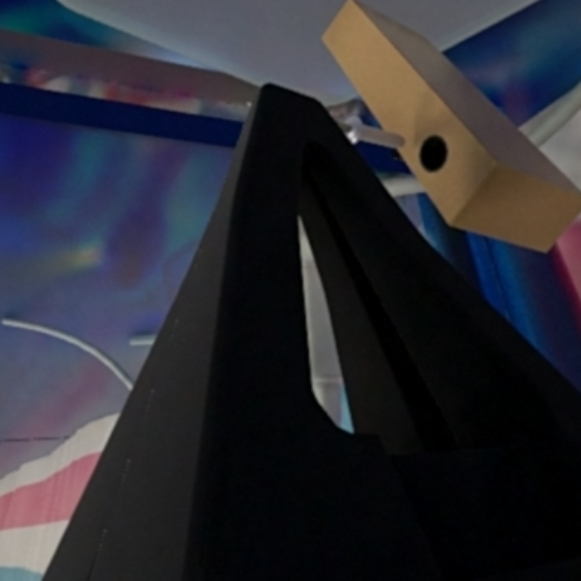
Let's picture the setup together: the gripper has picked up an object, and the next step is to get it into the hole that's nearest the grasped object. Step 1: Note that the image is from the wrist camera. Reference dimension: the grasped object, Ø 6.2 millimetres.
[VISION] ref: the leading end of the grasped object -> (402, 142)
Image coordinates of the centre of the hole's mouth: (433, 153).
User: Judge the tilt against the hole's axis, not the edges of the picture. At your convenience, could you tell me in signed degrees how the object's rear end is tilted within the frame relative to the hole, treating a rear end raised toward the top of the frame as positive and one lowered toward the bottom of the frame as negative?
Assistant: -4°
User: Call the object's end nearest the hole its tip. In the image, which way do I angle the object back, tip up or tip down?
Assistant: Tip down
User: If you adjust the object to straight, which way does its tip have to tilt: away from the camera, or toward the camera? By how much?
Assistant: Toward the camera, 4 degrees
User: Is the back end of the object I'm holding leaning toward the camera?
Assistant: Yes.
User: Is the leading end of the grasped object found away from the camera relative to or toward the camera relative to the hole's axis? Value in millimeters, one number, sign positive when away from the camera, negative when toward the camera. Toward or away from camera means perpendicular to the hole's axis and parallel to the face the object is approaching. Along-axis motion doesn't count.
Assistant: 7.4
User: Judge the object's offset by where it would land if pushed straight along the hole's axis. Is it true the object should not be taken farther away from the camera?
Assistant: Yes
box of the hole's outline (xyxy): [421, 137, 445, 169]
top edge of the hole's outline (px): (437, 138)
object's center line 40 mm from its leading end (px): (274, 110)
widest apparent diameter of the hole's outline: 32 px
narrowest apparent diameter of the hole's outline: 24 px
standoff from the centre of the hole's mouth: 3.2 mm
